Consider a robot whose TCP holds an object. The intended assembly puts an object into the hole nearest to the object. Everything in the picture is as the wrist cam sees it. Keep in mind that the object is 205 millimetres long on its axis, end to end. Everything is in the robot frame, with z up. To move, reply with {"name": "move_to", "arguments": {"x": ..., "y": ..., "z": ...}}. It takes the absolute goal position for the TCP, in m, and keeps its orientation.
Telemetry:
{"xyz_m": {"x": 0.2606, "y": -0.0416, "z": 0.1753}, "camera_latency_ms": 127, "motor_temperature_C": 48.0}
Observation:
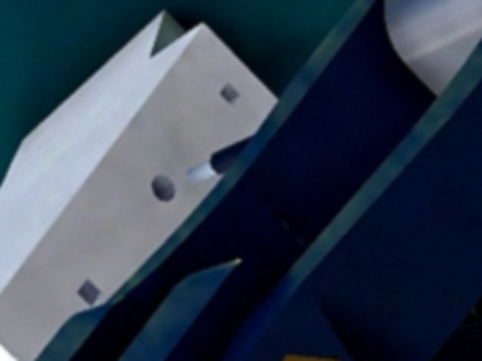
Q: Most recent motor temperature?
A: 48.0 C
